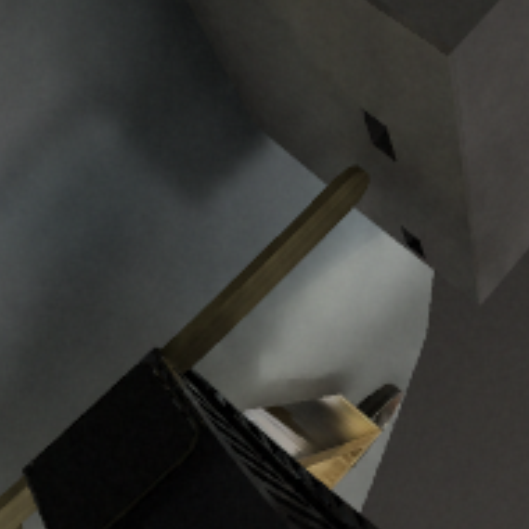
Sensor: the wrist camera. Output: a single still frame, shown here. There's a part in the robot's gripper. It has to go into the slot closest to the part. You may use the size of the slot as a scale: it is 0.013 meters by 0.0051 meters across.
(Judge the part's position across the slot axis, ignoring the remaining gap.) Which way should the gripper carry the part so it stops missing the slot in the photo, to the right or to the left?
It should carry it to the left.
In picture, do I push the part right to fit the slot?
No
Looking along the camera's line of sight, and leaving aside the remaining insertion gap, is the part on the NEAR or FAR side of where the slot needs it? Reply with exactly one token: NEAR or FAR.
FAR
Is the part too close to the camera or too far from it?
Too far
